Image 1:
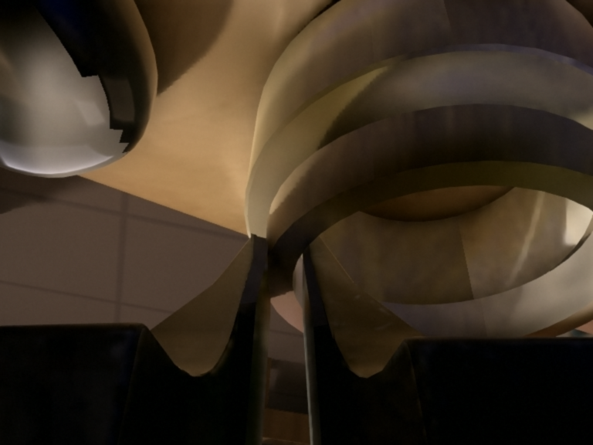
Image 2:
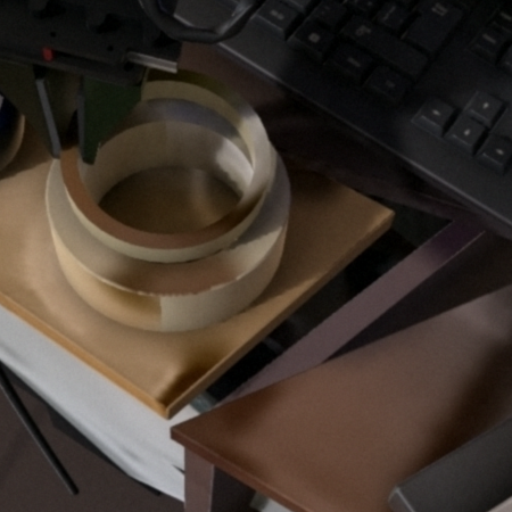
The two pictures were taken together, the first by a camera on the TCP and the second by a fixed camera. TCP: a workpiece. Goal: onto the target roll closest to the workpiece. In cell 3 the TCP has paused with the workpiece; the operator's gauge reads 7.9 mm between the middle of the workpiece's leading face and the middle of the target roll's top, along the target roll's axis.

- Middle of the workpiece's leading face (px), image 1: (440, 235)
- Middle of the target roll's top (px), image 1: (442, 226)
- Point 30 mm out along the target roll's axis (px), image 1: (458, 318)
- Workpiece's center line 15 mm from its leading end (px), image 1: (448, 285)
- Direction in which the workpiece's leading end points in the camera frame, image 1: [0.02, -0.81, 0.59]
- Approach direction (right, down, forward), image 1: [0.04, -0.73, 0.68]
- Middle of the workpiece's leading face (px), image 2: (168, 170)
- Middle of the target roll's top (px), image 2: (171, 189)
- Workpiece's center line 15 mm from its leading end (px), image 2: (167, 155)
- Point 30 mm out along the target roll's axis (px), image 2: (170, 152)
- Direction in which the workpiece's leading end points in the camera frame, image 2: [-0.21, 0.38, 0.90]
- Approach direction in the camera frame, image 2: [-0.21, 0.49, 0.85]
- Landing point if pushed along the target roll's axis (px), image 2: (168, 179)
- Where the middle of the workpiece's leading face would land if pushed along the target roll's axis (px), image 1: (436, 213)

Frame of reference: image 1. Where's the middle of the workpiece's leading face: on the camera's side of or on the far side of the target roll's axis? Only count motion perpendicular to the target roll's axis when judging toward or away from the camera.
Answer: Camera's side

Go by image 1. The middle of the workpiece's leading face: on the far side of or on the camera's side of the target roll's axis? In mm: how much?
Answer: Camera's side, 5.5 mm

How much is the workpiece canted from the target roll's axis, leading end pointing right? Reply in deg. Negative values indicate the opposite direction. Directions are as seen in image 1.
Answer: 1.0

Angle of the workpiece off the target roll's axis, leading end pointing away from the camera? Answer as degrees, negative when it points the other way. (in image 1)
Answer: -7.0

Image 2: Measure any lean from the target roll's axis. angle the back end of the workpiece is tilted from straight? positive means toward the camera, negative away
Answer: +7.1°
